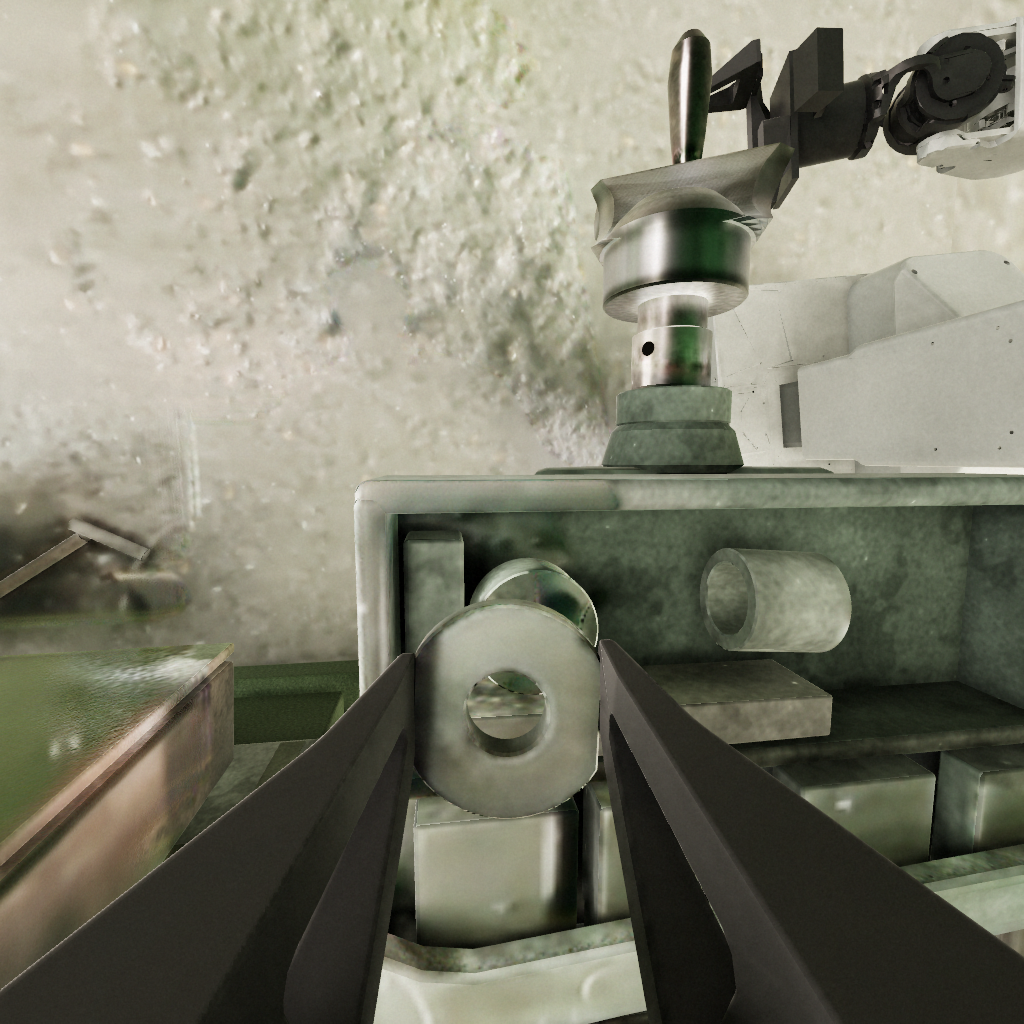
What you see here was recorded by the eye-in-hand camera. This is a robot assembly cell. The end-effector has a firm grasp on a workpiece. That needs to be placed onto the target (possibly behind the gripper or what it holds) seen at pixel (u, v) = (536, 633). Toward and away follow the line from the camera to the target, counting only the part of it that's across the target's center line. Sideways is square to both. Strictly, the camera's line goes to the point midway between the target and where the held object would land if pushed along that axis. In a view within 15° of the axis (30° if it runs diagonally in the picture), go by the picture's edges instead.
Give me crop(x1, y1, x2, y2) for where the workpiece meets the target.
crop(280, 470, 690, 880)
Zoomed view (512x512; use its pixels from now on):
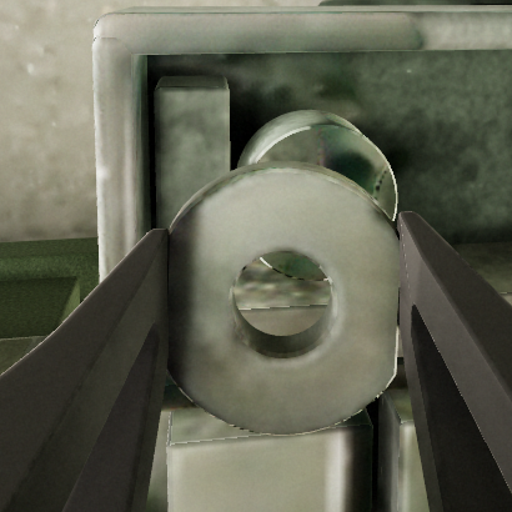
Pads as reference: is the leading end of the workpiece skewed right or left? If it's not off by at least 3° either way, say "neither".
neither
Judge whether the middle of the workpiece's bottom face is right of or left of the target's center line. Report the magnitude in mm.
Left, 13.8 mm
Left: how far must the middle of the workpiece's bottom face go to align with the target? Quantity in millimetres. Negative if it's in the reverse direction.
-13.8
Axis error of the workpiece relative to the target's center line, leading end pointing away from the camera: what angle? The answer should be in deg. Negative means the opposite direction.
6
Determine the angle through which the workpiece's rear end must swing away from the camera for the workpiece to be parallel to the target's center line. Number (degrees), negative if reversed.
6
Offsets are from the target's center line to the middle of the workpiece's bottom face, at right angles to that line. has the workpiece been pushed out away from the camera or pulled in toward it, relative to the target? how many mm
pulled in toward the camera, 5.7 mm
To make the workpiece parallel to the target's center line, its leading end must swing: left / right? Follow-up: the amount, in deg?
Left, 6°
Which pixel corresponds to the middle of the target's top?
[320, 204]
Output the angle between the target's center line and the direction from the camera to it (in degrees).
22°
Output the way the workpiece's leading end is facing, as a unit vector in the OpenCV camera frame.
[-0.01, -0.05, 1.00]
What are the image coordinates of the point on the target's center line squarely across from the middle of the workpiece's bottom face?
[363, 283]
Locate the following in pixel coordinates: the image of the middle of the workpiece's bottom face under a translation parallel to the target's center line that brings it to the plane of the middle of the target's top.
[260, 206]
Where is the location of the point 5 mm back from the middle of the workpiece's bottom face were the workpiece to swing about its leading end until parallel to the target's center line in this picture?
[286, 300]
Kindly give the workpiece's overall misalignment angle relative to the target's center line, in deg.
8°
